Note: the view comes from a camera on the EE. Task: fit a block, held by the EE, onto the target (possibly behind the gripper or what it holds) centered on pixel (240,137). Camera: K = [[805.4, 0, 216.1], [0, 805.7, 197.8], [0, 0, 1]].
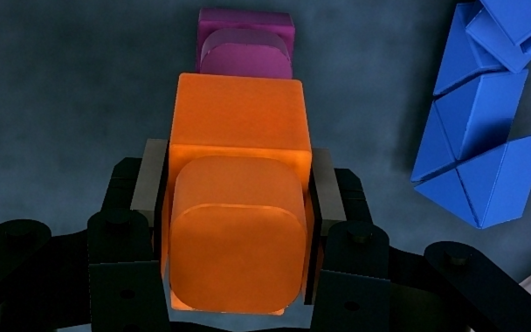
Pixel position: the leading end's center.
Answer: [233, 181]
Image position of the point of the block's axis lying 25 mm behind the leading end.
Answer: [233, 235]
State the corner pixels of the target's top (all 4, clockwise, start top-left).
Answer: [200, 40], [296, 46], [276, 224], [189, 219]
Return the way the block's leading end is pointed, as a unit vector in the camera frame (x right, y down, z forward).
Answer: [0.02, -0.55, 0.83]
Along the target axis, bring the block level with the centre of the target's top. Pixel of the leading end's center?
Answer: [232, 132]
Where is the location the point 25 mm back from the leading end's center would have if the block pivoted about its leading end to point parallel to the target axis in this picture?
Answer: [235, 224]
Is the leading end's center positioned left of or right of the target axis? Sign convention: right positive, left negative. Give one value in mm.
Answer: -2.5
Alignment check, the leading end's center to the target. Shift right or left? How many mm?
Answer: Right, 2.5 mm
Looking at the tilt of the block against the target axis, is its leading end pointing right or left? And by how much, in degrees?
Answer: Right, 1.2 degrees
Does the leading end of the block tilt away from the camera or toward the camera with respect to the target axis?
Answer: Toward
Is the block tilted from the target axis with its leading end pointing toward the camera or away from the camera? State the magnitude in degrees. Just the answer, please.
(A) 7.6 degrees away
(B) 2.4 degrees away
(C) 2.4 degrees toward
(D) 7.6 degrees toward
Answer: D
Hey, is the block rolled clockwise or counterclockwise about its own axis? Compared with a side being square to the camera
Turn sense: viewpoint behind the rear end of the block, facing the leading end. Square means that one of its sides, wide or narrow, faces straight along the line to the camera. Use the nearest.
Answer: Clockwise
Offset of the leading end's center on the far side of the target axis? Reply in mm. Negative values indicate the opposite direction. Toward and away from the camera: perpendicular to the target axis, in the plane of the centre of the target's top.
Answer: -1.8
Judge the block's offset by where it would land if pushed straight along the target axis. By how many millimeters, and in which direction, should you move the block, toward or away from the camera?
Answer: 1.8 mm away from the camera
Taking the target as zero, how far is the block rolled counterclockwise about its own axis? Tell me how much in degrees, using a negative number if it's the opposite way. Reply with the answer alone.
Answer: 1.4
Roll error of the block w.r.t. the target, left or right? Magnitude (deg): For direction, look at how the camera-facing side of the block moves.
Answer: Left, 1.4 degrees
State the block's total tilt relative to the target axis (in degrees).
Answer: 7.7 degrees
